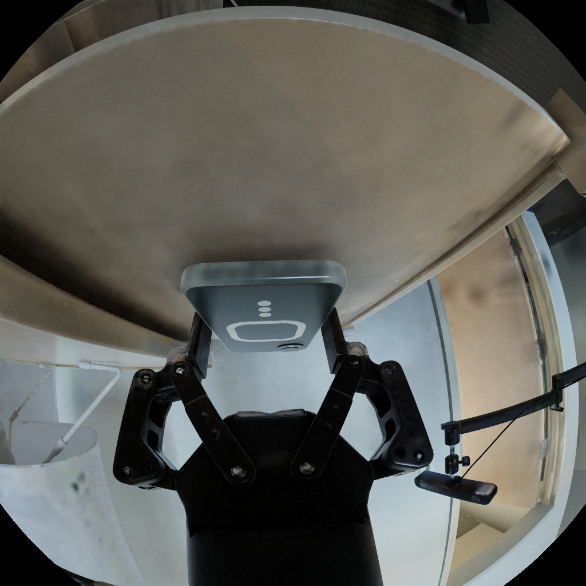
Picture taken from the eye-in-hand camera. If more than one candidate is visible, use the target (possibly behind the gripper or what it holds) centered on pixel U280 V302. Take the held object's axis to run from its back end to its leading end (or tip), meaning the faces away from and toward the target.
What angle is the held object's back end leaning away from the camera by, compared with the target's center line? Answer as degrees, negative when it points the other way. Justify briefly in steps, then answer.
If it were straight, the held object would be seen about 78° from end-on
It's seen about 71° from end-on
Its back end leans 78 - 71 = 7° nearer to the camera, so its leading end points further from the camera
Answer: -7
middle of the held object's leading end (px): (265, 316)
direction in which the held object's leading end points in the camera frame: [-0.07, -0.91, 0.41]
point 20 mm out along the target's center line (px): (282, 327)
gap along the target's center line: 15.1 mm
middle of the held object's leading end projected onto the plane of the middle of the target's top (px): (263, 295)
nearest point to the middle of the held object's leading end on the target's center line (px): (282, 321)
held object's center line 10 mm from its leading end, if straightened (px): (267, 331)
